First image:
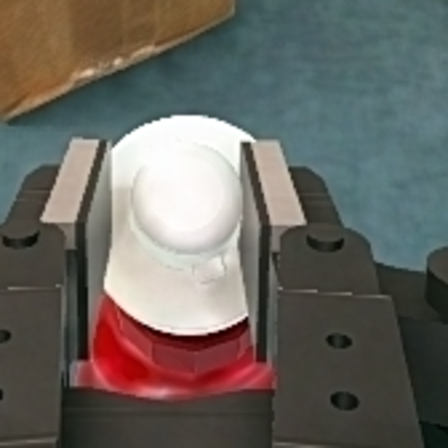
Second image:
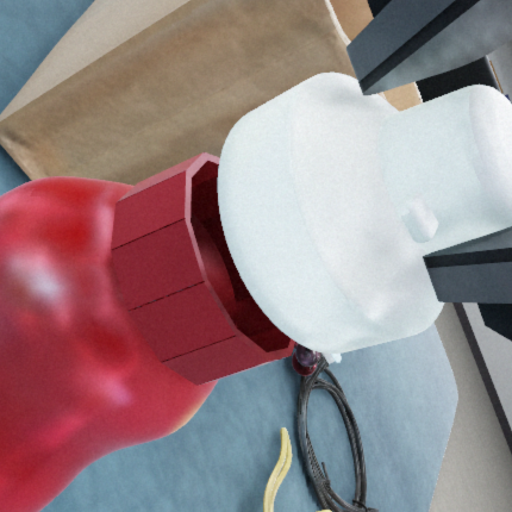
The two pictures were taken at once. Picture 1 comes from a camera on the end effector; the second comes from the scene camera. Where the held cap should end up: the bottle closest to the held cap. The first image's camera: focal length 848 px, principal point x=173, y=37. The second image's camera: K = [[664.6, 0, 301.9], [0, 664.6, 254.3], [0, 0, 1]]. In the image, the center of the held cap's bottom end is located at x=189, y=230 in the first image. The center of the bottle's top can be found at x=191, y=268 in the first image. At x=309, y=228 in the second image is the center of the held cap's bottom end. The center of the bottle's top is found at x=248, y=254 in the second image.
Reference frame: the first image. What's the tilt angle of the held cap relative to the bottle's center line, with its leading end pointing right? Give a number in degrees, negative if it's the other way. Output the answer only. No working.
0
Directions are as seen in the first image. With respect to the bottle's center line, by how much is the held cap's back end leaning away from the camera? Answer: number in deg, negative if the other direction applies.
-16
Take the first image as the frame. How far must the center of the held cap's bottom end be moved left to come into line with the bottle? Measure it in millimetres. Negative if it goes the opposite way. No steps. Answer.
-0.3
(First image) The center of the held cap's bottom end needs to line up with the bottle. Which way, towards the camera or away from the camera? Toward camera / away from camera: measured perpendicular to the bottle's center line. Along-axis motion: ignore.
towards
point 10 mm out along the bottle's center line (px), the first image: x=190, y=248
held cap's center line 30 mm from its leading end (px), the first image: x=187, y=200
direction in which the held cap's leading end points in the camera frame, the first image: [0.03, 0.39, 0.92]
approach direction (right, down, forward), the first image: [0.03, 0.63, 0.78]
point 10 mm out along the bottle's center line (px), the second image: x=302, y=233
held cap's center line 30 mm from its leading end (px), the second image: x=475, y=162
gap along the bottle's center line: 10.0 mm
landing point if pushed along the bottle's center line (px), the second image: x=256, y=249
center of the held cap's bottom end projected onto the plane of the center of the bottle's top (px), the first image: x=189, y=251
